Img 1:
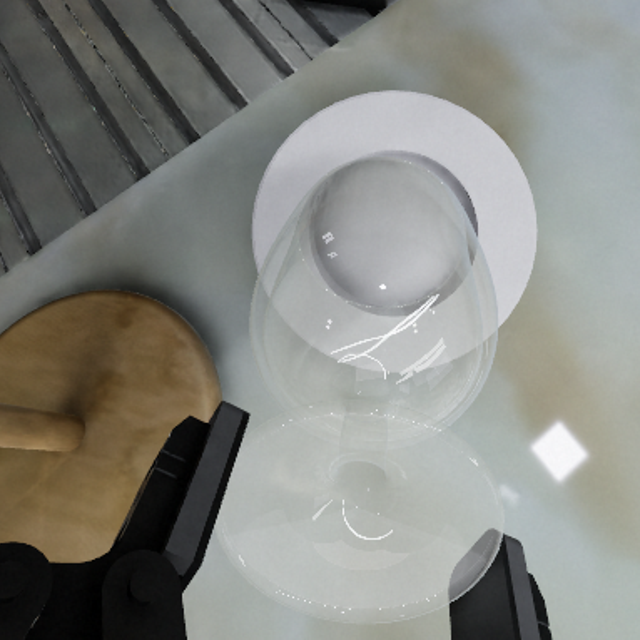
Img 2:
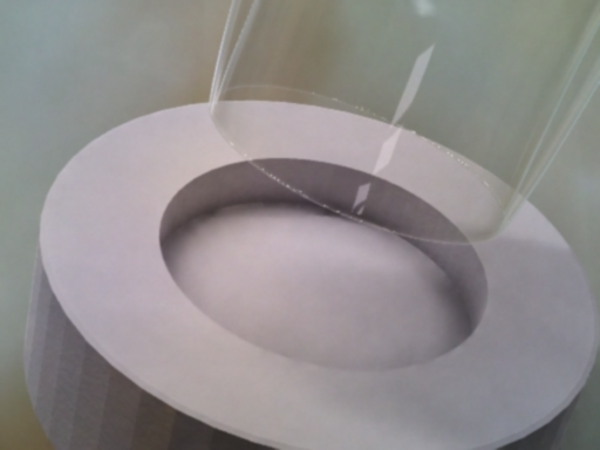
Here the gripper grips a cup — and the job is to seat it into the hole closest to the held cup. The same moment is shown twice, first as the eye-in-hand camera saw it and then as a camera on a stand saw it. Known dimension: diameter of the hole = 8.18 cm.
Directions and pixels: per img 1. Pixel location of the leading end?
[381, 235]

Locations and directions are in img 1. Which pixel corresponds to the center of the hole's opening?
[393, 234]

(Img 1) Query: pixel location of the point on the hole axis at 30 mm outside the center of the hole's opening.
[393, 248]

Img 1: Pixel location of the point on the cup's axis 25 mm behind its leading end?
[378, 265]

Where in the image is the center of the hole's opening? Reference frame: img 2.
[325, 255]

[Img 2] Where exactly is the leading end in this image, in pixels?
[359, 160]

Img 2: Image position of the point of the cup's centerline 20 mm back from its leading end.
[392, 82]

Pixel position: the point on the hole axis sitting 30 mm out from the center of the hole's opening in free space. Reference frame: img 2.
[352, 155]

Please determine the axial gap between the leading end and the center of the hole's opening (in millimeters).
34.2

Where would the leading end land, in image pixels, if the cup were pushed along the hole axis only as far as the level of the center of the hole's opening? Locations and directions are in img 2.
[327, 276]

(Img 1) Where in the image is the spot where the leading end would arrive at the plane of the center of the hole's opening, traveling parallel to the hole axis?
[383, 221]

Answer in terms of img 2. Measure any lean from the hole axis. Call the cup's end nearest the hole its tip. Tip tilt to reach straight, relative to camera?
13° away from the camera.

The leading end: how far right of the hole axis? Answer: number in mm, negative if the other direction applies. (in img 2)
1.7

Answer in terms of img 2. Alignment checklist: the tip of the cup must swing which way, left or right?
right

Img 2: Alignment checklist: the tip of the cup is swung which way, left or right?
left

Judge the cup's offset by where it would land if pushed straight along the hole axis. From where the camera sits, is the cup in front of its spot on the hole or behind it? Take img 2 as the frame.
in front
